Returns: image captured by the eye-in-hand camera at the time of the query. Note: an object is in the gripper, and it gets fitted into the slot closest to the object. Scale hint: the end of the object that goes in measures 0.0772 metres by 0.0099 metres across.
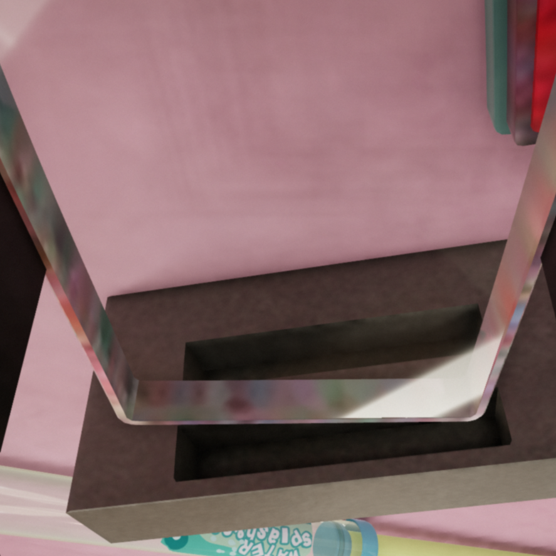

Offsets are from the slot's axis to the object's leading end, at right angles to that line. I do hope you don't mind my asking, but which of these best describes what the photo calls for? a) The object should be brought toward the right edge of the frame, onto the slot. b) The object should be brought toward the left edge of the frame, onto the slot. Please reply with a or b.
a
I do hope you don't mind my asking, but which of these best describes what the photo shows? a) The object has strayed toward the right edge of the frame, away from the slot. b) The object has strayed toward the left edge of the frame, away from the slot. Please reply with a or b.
b
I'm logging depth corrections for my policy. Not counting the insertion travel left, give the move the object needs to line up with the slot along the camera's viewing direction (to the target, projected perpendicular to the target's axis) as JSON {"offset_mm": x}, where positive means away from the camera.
{"offset_mm": 1.8}
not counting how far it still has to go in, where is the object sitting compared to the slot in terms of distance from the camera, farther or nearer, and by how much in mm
nearer, 1.8 mm
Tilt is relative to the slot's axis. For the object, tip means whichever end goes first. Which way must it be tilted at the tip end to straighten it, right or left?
right
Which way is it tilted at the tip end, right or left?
left
